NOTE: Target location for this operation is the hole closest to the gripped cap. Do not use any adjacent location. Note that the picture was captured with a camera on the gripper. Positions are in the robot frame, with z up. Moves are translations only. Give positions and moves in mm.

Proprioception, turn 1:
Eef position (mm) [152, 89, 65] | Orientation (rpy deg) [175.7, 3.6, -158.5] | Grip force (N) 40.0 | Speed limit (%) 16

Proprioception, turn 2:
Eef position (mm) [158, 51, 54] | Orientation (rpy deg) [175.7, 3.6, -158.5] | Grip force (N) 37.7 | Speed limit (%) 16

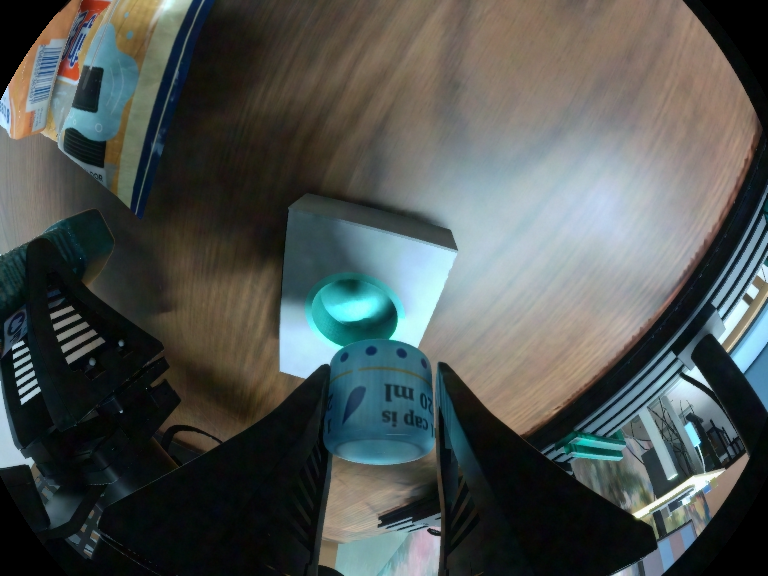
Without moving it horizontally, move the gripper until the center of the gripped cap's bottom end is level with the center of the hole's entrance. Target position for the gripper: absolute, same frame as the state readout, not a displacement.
[158, 51, 25]
